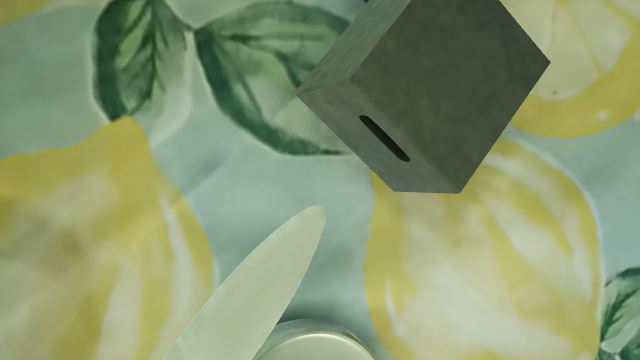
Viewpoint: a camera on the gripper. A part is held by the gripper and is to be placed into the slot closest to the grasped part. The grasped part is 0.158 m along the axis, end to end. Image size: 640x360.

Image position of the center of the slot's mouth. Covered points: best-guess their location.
(384, 138)

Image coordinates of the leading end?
(321, 207)

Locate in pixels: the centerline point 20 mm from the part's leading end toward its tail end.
(259, 290)

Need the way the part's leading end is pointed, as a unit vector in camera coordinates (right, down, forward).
[0.53, -0.69, 0.48]

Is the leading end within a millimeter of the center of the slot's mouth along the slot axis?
No

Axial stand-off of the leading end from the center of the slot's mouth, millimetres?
18 mm

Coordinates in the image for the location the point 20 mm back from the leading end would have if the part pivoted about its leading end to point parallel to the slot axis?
(255, 294)

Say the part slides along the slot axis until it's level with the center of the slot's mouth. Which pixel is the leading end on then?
(374, 136)

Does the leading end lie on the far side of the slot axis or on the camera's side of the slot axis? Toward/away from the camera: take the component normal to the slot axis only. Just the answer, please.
Far side

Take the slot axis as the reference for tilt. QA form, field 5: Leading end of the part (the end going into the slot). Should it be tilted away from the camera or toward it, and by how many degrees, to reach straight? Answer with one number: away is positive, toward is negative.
-12°

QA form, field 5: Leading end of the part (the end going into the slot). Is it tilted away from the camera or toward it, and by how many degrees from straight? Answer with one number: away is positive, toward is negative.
12°

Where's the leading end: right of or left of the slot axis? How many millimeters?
2 mm left

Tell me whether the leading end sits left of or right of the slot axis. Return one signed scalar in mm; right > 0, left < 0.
-2

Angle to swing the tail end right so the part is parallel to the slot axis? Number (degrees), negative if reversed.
0
